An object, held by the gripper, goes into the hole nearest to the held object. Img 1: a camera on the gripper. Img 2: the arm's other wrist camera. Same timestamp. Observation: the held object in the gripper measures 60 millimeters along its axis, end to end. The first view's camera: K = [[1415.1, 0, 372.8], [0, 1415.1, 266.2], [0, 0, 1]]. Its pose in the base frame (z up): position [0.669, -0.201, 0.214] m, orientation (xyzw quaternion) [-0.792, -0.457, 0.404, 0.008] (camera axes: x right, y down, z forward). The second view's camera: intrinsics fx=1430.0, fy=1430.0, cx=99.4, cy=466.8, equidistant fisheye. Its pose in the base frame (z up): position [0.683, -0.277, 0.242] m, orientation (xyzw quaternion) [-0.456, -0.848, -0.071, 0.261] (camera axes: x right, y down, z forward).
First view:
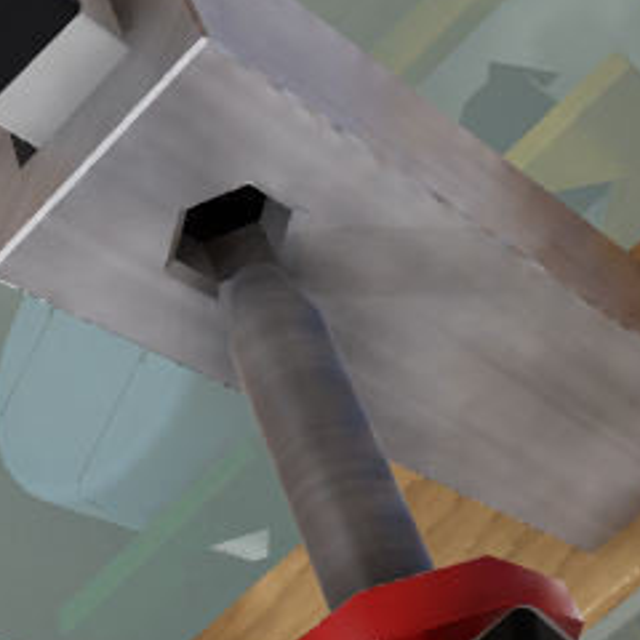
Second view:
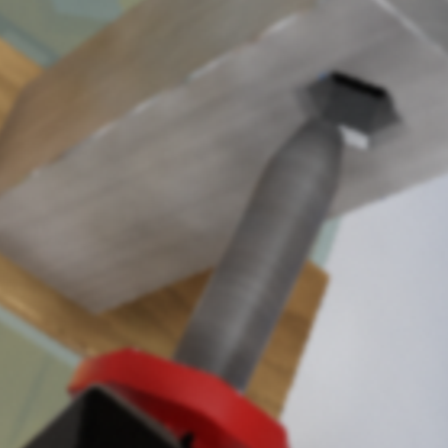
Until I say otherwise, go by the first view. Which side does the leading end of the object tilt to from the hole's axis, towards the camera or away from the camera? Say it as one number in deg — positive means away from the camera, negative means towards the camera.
-5

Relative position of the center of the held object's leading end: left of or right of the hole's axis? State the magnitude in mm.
right, 0.1 mm

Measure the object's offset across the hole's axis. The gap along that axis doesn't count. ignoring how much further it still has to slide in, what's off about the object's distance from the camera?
it's too far

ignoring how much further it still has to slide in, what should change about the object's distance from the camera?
make it closer

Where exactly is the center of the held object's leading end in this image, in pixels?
(253, 277)

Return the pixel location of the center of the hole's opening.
(236, 242)

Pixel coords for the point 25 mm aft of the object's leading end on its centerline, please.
(394, 619)

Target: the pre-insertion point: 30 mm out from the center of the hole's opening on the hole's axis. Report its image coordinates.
(406, 636)

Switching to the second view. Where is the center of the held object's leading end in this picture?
(325, 128)

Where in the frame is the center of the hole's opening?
(350, 110)

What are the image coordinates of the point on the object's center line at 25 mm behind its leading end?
(201, 388)

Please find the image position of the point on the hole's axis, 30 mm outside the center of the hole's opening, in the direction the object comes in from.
(230, 433)

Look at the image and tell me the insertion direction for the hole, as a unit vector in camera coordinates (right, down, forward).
[0.36, -0.87, 0.33]

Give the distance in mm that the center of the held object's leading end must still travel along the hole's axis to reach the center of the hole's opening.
1.9 mm

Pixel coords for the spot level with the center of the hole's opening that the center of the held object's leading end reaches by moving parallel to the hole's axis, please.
(332, 110)

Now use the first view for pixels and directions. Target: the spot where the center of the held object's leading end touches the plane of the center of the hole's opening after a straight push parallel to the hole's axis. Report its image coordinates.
(245, 258)

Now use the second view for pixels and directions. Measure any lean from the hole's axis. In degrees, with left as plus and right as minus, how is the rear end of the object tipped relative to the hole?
+4°

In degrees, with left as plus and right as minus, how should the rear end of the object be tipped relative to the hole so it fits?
-4°

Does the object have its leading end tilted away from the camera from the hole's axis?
no

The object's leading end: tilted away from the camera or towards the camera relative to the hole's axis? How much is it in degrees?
towards, 2°
